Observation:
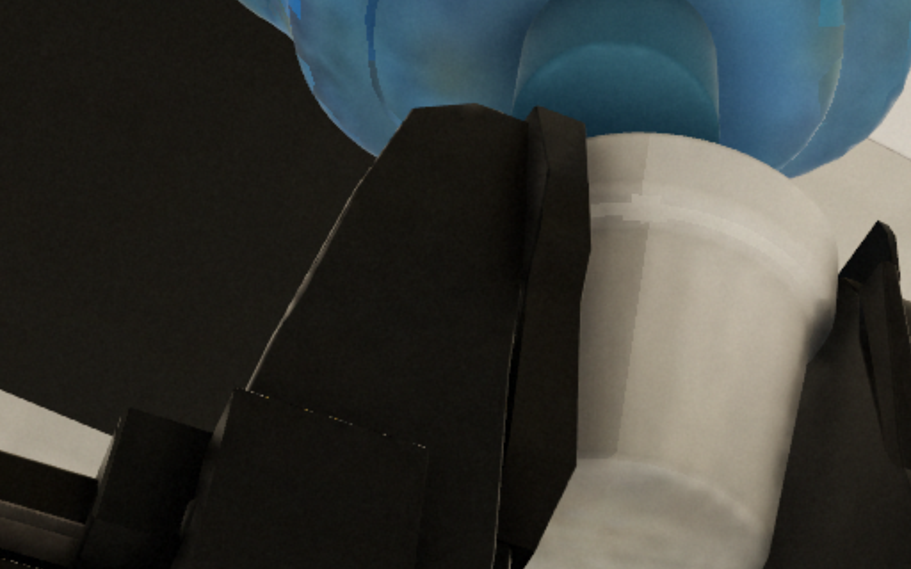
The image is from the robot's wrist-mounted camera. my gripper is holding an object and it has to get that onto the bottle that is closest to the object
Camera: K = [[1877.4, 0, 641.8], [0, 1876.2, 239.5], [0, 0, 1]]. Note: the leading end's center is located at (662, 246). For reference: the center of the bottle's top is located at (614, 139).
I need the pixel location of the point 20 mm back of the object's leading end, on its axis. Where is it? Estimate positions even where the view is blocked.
(626, 489)
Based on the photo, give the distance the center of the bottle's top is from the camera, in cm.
13.7 cm
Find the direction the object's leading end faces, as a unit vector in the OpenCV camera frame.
[0.12, -0.78, 0.62]
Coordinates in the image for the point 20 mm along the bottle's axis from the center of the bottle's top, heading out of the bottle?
(607, 287)
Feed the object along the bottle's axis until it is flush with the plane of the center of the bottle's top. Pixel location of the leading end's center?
(662, 192)
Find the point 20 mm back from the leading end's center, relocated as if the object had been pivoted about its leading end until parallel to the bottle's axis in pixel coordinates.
(662, 415)
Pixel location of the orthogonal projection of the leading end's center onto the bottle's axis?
(611, 191)
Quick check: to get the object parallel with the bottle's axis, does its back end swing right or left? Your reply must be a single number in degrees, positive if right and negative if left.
+6
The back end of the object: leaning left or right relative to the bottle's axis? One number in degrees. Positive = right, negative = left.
-6
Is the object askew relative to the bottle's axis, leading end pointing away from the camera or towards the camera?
Towards
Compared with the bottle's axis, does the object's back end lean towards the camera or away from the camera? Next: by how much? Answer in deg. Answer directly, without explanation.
Away, 20°
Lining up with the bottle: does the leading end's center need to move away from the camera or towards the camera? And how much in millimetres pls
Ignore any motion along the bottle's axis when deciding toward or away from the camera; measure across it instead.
Towards, 4 mm
